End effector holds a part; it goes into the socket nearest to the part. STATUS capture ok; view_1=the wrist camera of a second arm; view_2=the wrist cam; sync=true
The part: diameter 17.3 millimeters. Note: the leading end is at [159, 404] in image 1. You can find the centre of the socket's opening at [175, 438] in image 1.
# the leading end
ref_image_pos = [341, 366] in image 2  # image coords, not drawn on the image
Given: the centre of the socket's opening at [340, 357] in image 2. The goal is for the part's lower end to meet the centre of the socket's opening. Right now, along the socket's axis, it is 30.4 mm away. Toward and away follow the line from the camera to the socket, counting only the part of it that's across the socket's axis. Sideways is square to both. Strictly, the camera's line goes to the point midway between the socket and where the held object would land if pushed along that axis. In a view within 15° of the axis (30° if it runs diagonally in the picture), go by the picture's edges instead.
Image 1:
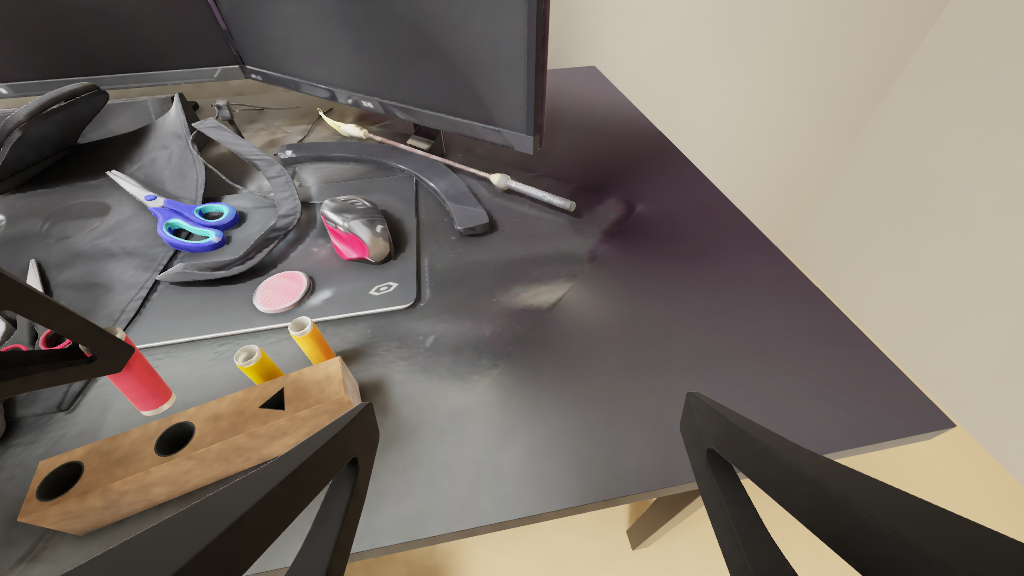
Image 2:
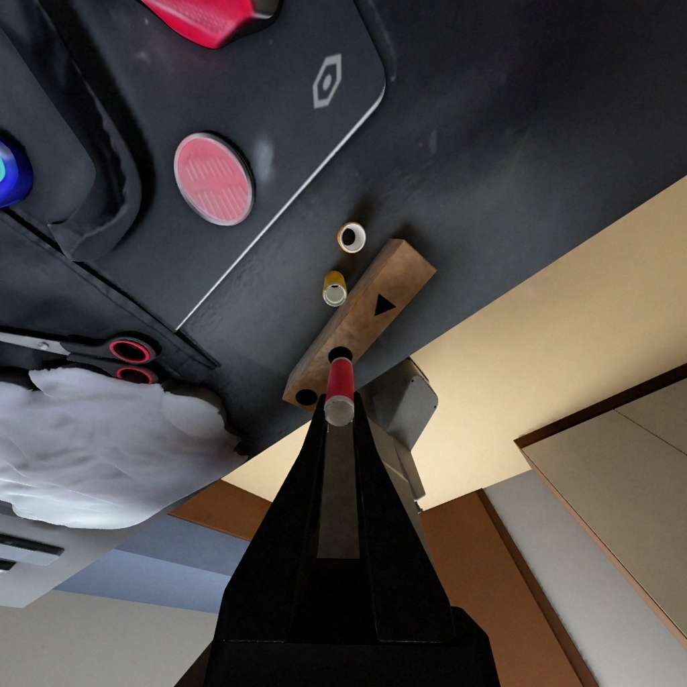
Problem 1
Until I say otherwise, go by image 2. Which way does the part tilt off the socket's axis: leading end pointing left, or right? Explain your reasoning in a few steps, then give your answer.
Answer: Leading end at [341, 366]
50 mm back along its center line: [339, 405]
If it were straight, that would be at [344, 417]
The difference has a component of 4.2 px left
At about 1.78 px/mm, that's 4.2 / 1.78 = 2.4 mm
Its tail end leans asin(2.4 / 50) = 3° that way, so its leading end points right
So: Right
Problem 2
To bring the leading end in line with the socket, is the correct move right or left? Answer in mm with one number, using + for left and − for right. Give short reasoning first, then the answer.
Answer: Leading end at [341, 366], socket at [340, 357]
Gap along the axis ≈ 30.4 mm
Pushed straight in, it lands at [340, 347]
Its miss has a component of 0.6 px right
Scale that way ≈ 1.07 px/mm
Offset = 0.6 / 1.07 = 0.6 mm
So: 0.6
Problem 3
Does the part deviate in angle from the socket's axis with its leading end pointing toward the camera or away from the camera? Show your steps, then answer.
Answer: If it were straight, the part would be seen about 35° from end-on
It's seen about 25° from end-on
Its tail end leans 35 - 25 = 10° toward the camera, so its leading end points away from the camera
So: Away
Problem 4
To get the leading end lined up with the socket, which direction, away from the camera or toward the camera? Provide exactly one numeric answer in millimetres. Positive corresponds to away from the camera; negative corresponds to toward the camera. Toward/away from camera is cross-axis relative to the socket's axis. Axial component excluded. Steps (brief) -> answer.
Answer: Image 2: leading end at [341, 366], socket at [340, 357]
Image 1: leading end at [159, 404], socket at [175, 438]
Let g be the gap along the axis, d the offset away from image 2's camera, and s the offset to the right in image 2
s ≈ 0.6 mm
In image 2 it looks 7.5 mm out along the axis: 0.54 g + 0.84 d = 7.5
In image 1 it looks 20.7 mm out along the axis: 0.71 g + 0.05 d - 0.7 s = 20.7
Solving: g = 30.5 mm, d = -10.7 mm
So: 10.7
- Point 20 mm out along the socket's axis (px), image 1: [153, 425]
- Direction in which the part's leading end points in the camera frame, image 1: [-0.02, 0.80, 0.60]
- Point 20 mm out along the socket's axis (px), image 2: [341, 369]
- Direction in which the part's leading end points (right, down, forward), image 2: [0.01, -0.32, 0.95]
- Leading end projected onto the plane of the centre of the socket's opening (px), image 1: [190, 424]
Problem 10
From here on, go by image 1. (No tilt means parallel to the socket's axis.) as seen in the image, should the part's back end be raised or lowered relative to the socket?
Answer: it should be lowered.
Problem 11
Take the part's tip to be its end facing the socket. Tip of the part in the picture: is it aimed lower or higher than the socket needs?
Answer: lower
